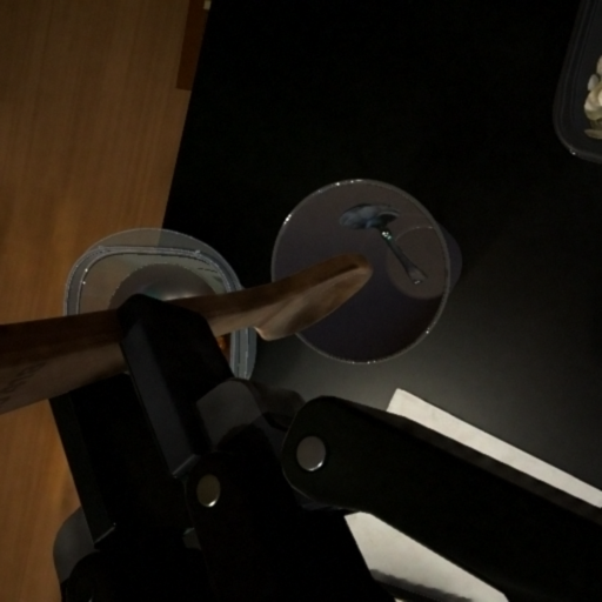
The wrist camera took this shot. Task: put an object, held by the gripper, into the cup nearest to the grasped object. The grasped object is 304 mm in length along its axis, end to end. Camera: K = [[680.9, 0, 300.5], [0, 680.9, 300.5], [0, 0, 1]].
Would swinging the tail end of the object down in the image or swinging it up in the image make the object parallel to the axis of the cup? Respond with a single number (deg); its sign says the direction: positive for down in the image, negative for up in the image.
0

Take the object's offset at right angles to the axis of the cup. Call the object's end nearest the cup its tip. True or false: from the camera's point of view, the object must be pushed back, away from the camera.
True

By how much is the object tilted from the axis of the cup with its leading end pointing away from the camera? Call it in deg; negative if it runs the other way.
4

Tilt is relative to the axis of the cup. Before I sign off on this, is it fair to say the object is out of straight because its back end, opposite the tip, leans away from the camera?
No
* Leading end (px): (343, 292)
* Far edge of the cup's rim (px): (274, 289)
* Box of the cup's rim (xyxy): [273, 182, 445, 360]
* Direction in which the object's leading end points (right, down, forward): [0.31, -0.07, 0.95]
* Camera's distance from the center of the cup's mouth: 35.7 cm
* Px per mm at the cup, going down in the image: 1.9
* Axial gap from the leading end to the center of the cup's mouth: 47.1 mm
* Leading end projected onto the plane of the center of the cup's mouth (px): (372, 286)
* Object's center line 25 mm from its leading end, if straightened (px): (325, 297)
